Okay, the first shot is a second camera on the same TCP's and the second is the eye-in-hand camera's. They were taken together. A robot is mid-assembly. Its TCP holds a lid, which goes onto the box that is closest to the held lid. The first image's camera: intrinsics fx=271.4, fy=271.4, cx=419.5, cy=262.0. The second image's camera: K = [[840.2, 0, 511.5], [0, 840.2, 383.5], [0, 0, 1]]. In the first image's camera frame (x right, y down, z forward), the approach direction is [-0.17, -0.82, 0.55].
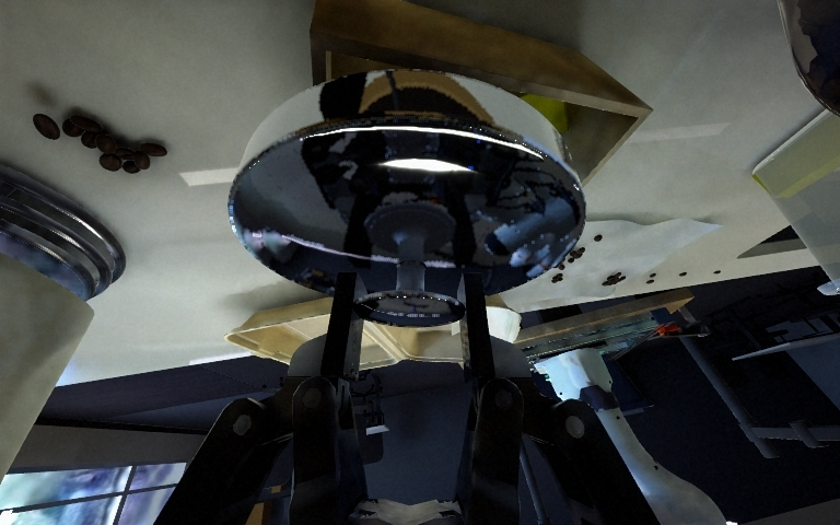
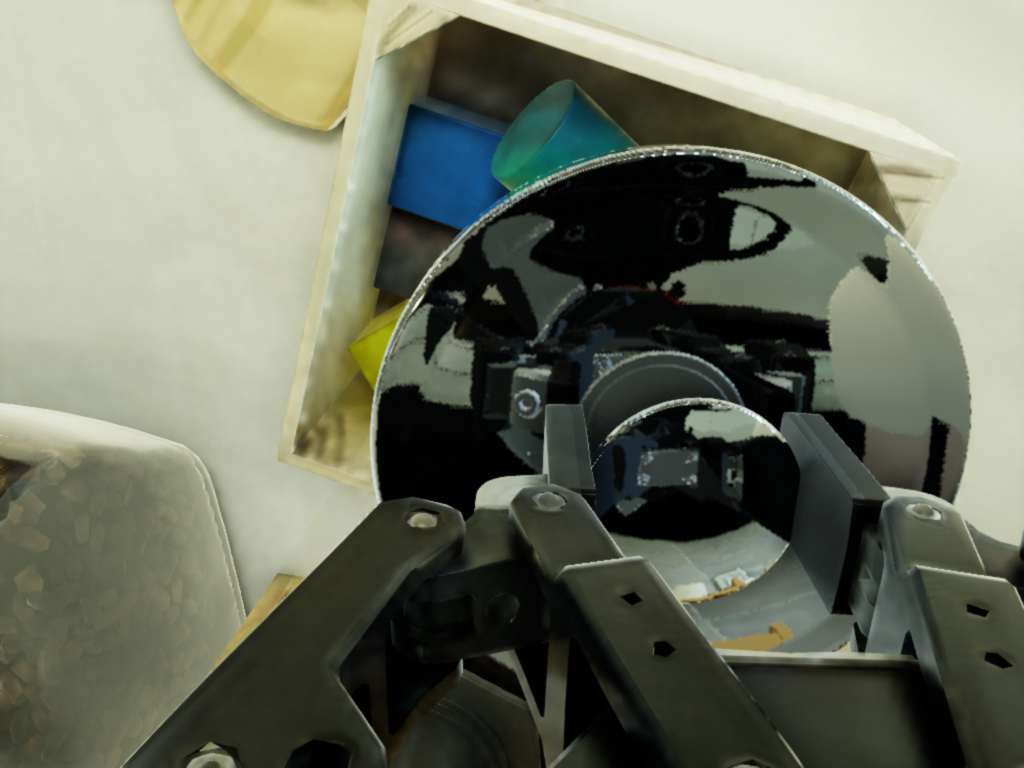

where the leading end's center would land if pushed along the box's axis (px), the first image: (405, 199)
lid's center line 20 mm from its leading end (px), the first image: (410, 267)
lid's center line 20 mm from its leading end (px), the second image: (671, 464)
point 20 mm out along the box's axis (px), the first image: (461, 245)
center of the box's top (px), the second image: (567, 333)
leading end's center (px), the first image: (411, 225)
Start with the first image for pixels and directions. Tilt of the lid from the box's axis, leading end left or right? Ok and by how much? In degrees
11 degrees right
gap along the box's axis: 16.6 mm
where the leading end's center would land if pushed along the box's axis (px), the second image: (658, 399)
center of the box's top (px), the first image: (452, 215)
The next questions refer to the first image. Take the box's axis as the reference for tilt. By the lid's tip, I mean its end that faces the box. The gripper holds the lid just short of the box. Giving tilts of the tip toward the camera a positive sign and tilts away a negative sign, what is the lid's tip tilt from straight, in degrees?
+6°
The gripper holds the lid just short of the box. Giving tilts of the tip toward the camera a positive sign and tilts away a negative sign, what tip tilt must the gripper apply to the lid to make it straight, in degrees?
-6°
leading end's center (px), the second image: (656, 430)
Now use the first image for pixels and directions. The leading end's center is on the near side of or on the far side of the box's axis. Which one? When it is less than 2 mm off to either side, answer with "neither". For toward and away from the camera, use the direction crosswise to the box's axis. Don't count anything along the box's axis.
near side
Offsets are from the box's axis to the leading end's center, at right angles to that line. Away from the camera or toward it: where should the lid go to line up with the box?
Away from it
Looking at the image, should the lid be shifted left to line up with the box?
No
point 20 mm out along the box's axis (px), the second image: (556, 366)
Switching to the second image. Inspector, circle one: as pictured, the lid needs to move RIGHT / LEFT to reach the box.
Left
